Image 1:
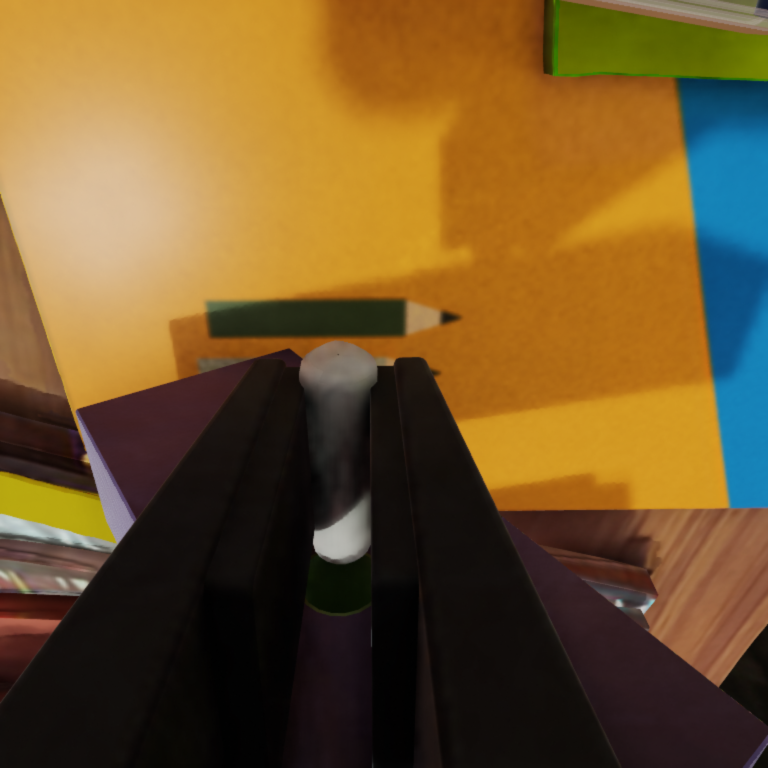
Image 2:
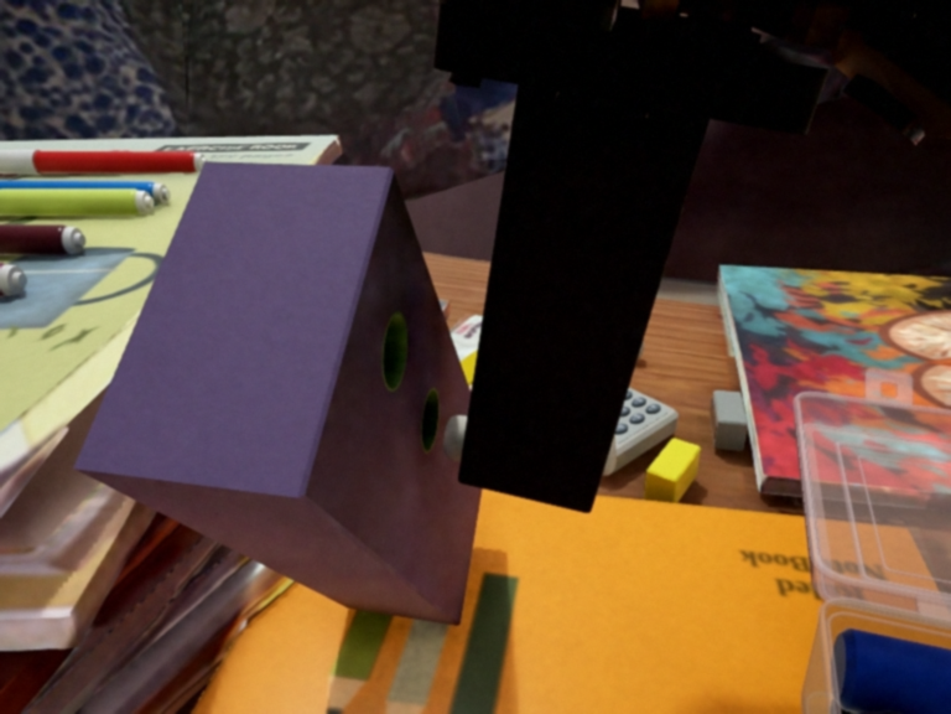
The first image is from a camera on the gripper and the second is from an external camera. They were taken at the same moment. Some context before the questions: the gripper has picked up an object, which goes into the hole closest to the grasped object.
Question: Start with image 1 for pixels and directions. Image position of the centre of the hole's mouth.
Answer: (340, 579)
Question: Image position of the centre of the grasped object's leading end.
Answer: (342, 547)
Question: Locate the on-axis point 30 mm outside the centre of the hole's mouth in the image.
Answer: (338, 399)
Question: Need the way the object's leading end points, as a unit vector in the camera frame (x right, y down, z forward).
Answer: [-0.03, 0.85, 0.53]
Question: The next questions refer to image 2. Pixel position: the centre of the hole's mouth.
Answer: (430, 420)
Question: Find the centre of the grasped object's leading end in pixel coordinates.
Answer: (444, 437)
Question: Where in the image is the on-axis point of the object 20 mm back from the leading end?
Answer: (550, 446)
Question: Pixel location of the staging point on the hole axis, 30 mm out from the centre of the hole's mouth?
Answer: (592, 437)
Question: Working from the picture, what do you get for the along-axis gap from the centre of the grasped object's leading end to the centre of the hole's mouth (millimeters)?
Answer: 2.6
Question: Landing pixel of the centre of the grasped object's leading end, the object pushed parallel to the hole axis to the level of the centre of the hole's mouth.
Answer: (431, 436)
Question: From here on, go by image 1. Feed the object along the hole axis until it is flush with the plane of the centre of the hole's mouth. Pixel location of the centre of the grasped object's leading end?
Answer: (342, 560)
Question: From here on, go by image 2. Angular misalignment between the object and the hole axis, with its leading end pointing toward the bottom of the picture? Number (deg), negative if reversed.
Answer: 1
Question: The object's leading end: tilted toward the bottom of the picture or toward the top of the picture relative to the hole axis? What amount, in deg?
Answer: 1° down
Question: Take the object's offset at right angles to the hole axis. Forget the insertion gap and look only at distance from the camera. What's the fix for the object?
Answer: Move it toward the camera.
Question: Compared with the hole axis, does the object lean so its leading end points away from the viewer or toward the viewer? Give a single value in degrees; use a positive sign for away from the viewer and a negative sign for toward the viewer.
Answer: 1
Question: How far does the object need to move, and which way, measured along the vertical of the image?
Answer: 2.9 mm toward the top
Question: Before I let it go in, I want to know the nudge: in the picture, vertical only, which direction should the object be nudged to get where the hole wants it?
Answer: Up
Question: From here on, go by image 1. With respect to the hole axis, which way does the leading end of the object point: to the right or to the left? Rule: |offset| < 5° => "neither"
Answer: neither
